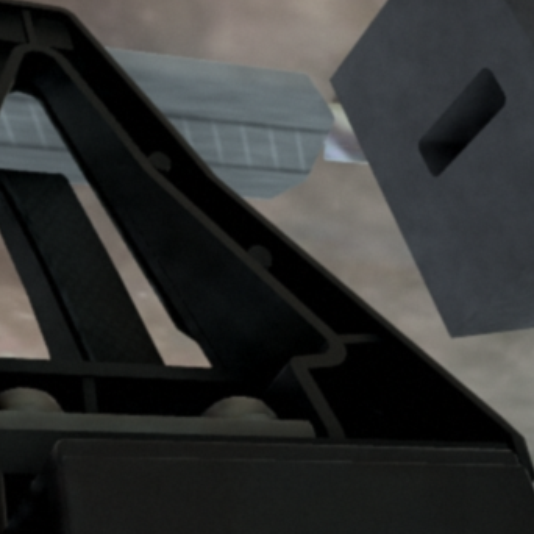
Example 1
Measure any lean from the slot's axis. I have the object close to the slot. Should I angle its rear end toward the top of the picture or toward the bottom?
Bottom

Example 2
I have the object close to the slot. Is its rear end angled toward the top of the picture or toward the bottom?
Top

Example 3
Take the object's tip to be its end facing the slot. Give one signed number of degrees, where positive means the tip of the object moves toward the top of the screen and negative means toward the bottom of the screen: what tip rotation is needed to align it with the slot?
7

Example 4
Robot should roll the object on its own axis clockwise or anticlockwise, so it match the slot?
clockwise

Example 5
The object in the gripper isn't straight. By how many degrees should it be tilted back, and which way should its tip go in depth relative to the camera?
3°, tip away from the camera

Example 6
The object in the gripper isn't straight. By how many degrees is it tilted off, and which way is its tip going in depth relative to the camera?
3°, tip toward the camera

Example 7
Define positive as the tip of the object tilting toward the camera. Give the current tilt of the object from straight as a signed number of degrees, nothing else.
3

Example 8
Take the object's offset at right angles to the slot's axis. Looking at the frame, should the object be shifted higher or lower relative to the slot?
Higher

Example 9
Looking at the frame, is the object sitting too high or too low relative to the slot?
Too low

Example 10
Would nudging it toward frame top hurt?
No
